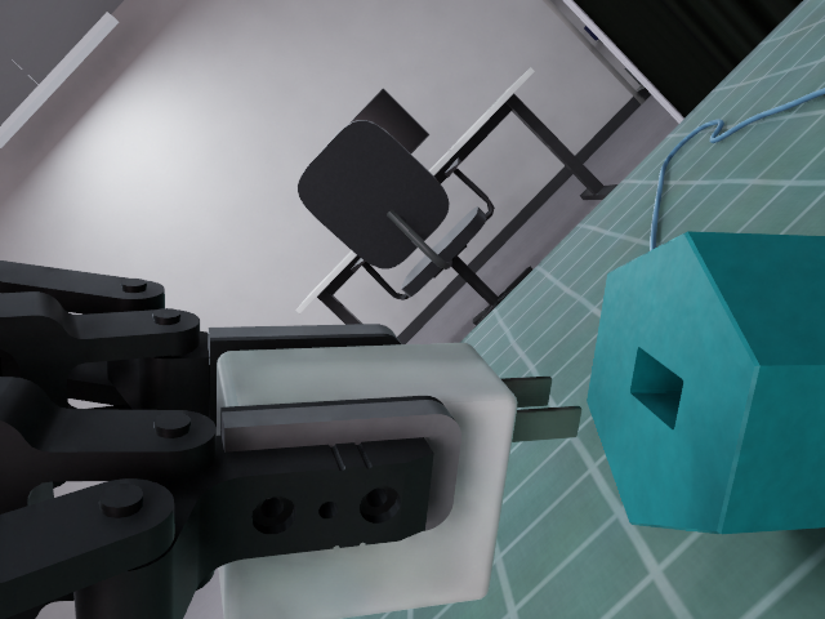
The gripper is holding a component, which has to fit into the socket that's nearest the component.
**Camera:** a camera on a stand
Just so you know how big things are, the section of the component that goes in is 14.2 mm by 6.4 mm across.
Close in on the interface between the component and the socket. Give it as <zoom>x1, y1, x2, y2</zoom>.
<zoom>350, 200, 760, 610</zoom>
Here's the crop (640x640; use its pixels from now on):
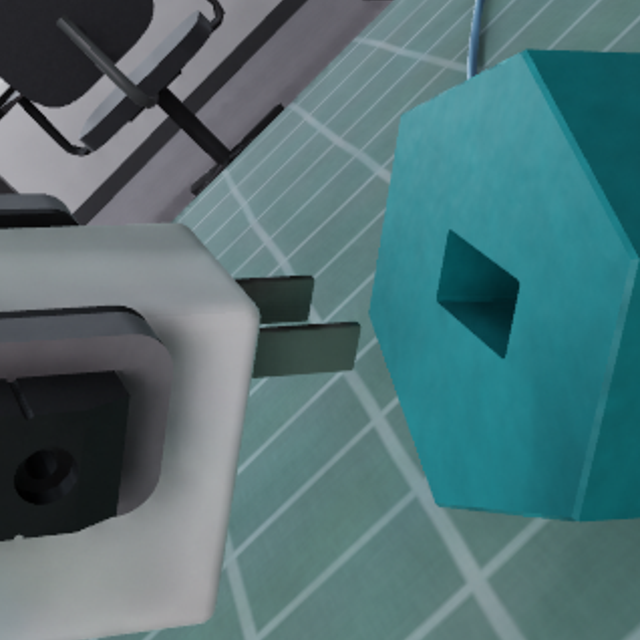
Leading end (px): [332, 321]
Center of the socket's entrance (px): [475, 291]
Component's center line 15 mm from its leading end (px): [222, 328]
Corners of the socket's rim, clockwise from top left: [448, 228], [520, 281], [504, 361], [435, 300]
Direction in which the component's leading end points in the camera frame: [0.95, -0.02, 0.30]
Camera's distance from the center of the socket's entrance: 17.9 cm
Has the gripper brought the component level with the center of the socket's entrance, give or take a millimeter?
No
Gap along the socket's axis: 2.4 cm
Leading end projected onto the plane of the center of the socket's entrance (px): [502, 317]
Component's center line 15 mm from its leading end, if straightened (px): [219, 323]
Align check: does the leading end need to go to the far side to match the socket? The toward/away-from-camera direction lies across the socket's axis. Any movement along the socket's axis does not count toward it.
Yes
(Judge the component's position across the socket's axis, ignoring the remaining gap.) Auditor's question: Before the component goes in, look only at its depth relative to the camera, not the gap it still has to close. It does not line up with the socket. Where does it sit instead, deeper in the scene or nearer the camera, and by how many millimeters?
Nearer the camera, 6 mm
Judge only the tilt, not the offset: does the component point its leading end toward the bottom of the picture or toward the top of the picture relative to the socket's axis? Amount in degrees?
Up, 2°
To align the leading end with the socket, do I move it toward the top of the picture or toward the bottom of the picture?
Up
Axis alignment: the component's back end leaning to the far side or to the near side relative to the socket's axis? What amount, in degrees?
Near side, 3°
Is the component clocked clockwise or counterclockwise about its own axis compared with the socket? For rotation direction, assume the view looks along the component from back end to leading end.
Clockwise
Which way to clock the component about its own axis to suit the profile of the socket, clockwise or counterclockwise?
Counterclockwise
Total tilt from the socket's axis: 4°
